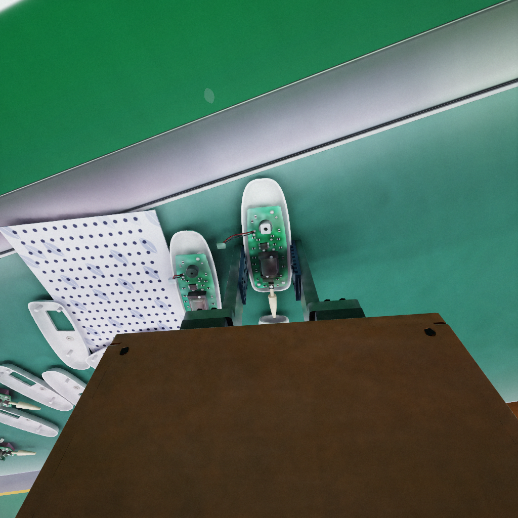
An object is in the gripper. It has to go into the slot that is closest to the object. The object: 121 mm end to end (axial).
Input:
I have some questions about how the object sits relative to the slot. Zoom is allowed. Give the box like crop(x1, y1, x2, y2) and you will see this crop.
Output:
crop(210, 280, 310, 380)
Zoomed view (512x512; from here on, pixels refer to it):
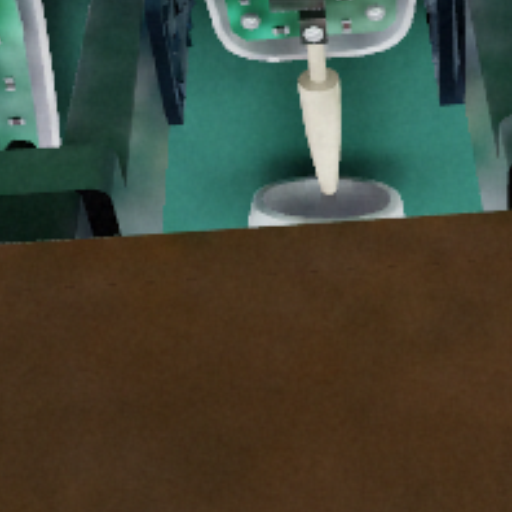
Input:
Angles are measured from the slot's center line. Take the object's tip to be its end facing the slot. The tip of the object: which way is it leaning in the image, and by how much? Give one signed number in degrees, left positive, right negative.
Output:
-5°
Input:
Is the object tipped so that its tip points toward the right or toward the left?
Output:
Its tip points toward the right.
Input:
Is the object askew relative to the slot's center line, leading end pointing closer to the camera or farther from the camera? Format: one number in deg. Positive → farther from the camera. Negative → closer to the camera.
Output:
1
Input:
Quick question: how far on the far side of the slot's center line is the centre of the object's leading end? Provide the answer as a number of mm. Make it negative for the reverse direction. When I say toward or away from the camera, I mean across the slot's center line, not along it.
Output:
2
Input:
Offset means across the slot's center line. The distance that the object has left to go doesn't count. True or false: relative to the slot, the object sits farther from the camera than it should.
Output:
True
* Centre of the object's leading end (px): (328,188)
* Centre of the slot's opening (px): (326,198)
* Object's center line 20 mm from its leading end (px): (320,100)
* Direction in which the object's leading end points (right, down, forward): [0.10, 0.85, 0.52]
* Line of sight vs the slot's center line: 46 deg
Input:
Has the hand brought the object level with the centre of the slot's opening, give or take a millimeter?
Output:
Yes
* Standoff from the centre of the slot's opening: 1 mm
